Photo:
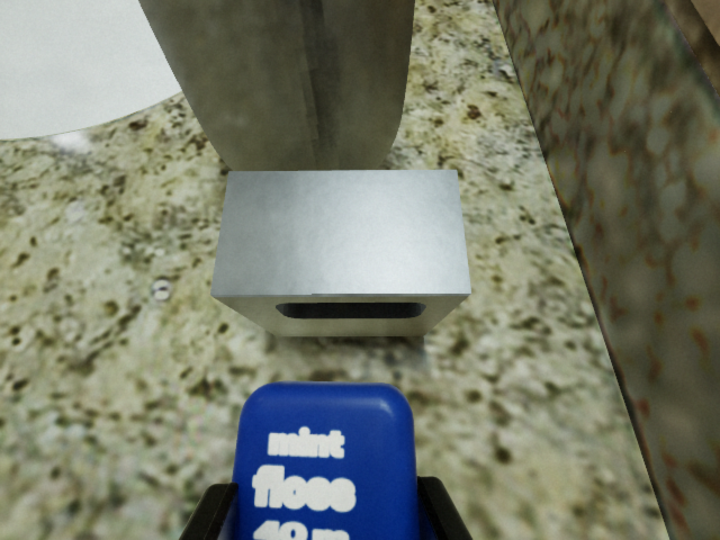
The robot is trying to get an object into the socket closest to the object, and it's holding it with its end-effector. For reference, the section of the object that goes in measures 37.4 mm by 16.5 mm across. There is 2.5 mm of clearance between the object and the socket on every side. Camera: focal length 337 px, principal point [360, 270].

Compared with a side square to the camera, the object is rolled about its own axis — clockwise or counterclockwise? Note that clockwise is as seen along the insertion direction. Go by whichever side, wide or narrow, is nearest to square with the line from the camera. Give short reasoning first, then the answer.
Across its leading end, its midline runs from [263, 381] to [399, 383]
Square to the camera, that would run from [259, 381] to [398, 383]
So it's rolled about 10° counterclockwise
Final answer: Counterclockwise
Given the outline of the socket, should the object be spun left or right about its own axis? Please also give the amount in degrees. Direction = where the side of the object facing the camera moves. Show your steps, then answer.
Across its leading end, its midline runs from [263, 381] to [399, 383]
Matched to the socket, that would run from [261, 381] to [399, 383]
So it's rolled about 5° left
Final answer: 5° right
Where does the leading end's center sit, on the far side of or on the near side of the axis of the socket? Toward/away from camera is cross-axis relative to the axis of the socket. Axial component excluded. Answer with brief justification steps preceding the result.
Leading end at [330, 382], socket at [351, 311]
Gap along the axis ≈ 20.2 mm
Pushed straight in, it lands at [332, 295]
Its miss has a component of 15.8 px to the near side
Scale that way ≈ 0.89 px/mm
Offset = 15.8 / 0.89 = 17.8 mm
Final answer: Near side
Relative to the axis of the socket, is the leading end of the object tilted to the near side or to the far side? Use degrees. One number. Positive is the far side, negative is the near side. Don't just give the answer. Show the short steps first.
If it were straight, the object would be seen about 89° from end-on
It's seen about 93° from end-on
Its rear end leans 93 - 89 = 4° to the far side, so its leading end points to the near side
Final answer: -4
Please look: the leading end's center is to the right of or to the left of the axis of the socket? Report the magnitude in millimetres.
5.1 mm left
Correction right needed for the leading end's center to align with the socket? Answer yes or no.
Yes
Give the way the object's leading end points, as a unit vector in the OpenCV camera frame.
[0.01, -0.97, 0.26]
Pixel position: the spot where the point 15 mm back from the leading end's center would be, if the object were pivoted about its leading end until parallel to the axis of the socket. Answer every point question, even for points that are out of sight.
[328, 458]
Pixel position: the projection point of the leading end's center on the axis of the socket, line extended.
[350, 383]
